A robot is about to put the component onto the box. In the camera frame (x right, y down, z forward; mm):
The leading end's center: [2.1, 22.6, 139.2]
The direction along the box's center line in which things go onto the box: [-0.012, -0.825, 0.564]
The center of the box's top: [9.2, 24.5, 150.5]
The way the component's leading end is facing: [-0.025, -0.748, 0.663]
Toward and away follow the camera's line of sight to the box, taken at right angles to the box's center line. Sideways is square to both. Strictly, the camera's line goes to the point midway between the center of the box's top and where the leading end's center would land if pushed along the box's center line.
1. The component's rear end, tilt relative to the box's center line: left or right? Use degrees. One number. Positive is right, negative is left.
1
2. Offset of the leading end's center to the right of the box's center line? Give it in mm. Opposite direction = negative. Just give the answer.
-6.7
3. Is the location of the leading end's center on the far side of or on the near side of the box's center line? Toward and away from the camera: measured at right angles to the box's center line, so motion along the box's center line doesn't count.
near side
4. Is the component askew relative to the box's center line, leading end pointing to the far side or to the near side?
far side
